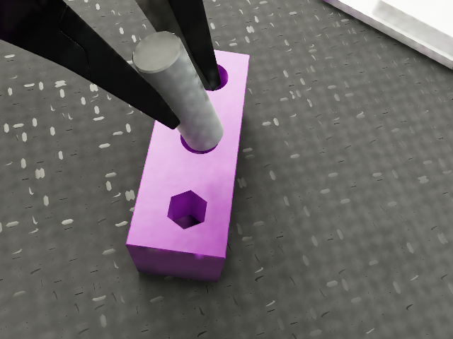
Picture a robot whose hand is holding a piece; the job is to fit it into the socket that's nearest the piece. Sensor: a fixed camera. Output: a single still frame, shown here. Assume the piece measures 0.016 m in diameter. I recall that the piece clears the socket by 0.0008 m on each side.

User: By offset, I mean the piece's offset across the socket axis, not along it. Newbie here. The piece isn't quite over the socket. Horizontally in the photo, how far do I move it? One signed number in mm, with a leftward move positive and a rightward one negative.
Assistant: +1.9 mm
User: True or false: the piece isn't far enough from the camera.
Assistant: True
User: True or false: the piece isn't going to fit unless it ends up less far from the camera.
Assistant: False
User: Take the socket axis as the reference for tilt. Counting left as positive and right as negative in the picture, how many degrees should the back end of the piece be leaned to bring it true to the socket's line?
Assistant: -19°
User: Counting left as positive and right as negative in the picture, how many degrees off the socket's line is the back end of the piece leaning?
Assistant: 19°
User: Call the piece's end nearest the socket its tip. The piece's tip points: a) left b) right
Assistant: b
